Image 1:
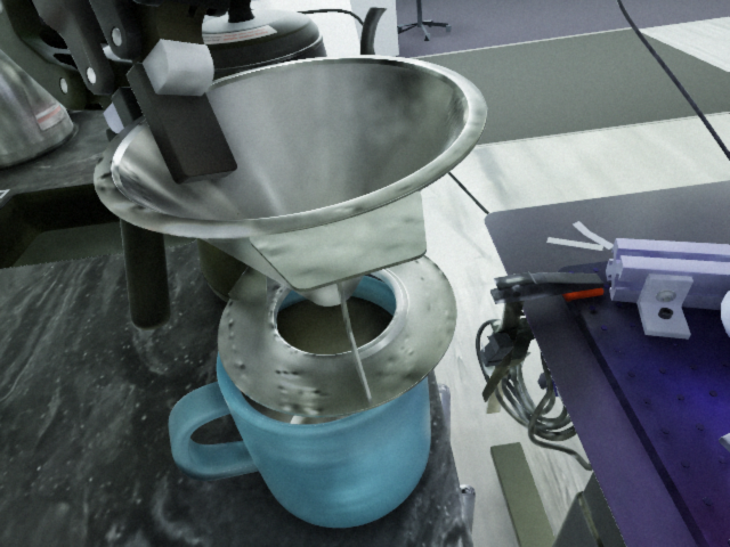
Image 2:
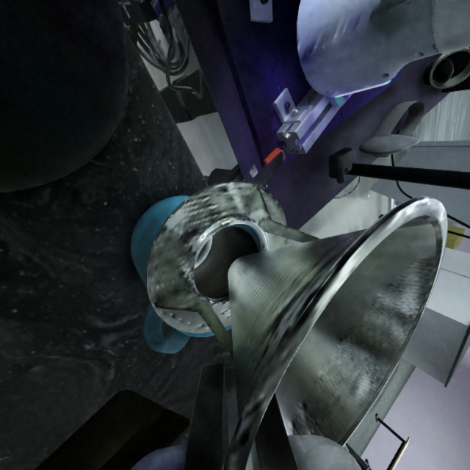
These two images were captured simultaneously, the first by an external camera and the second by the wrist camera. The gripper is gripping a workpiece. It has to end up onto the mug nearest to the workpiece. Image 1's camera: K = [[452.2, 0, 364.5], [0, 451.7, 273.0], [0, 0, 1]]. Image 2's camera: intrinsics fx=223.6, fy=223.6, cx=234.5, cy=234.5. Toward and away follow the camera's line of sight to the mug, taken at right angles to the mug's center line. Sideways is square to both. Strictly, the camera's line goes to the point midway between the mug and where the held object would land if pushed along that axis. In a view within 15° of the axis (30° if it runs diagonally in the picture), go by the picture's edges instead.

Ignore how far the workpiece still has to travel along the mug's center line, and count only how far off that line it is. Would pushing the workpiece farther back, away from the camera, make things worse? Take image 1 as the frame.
Yes
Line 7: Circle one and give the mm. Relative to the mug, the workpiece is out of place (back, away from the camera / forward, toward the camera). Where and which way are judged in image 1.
Back, away from the camera, 11 mm
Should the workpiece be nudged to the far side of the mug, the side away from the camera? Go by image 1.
No
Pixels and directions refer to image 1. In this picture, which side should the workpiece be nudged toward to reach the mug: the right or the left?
It should be nudged toward the left.
